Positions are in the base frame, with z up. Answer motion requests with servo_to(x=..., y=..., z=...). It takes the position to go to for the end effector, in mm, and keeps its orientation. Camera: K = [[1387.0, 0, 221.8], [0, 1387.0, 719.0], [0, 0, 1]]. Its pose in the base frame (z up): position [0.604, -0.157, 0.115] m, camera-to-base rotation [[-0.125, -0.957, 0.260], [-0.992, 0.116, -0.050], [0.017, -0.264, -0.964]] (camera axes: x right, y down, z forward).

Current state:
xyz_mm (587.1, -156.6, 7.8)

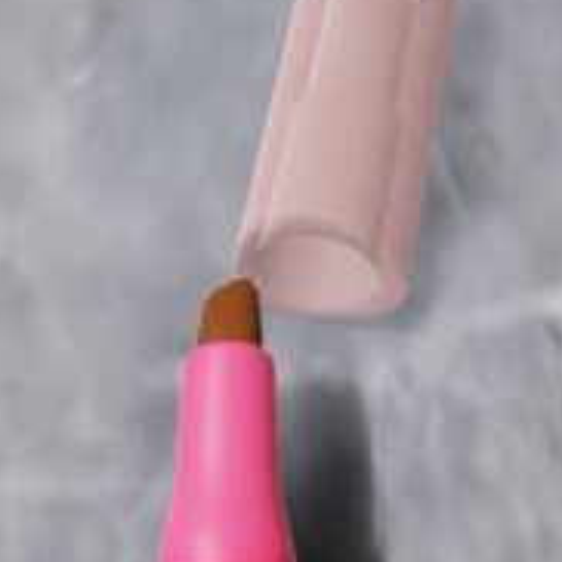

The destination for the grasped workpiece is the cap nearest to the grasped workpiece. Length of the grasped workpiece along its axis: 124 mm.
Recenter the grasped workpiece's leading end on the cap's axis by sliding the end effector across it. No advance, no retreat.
servo_to(x=585.3, y=-162.2, z=-1.6)
